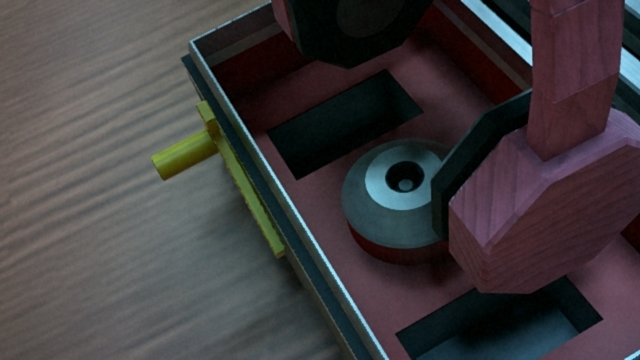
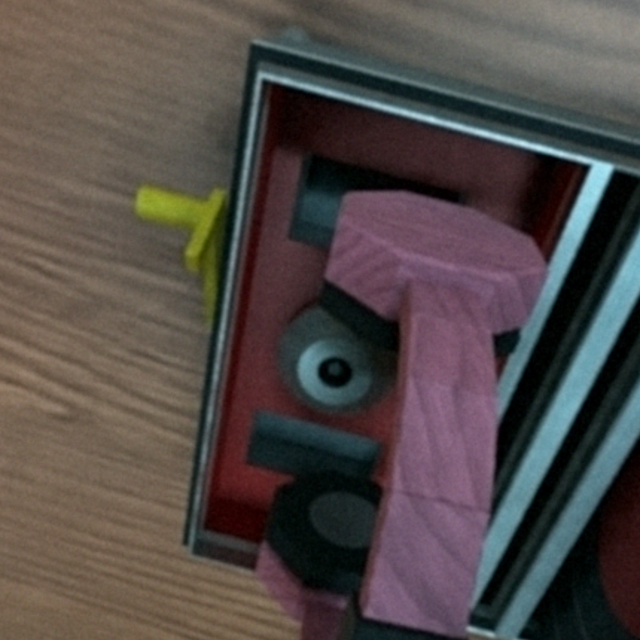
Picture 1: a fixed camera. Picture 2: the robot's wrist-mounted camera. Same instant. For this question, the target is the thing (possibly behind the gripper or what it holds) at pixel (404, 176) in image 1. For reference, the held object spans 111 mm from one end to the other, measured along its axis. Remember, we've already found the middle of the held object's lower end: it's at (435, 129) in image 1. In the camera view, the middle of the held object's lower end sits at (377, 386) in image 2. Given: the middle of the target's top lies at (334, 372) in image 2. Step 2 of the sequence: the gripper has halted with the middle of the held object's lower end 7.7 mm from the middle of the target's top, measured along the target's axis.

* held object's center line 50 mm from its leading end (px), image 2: (374, 501)
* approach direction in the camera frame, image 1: [0.20, 0.58, 0.79]
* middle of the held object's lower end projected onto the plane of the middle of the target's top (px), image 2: (379, 374)
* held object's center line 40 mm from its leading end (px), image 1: (432, 16)
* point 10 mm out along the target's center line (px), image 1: (400, 154)
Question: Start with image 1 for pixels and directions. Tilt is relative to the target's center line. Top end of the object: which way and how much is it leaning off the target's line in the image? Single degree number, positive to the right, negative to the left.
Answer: 3°
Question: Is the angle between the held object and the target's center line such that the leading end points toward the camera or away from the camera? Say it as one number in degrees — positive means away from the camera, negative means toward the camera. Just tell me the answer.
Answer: 0
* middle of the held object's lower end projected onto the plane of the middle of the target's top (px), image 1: (437, 146)
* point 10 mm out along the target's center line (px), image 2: (330, 389)
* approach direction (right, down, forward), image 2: [0.15, -0.53, 0.84]
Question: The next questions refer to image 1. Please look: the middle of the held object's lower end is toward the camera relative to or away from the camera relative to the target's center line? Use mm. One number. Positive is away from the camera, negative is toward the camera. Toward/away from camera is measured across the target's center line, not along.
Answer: 8.6
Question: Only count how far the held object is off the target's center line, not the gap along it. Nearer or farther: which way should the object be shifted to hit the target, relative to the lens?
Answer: Nearer
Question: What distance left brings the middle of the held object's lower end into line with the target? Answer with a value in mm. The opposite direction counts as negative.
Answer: 10.4
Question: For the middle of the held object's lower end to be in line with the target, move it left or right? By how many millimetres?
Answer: left, 10.4 mm
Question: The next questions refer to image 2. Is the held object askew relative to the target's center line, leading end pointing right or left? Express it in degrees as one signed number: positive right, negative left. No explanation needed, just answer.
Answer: -3
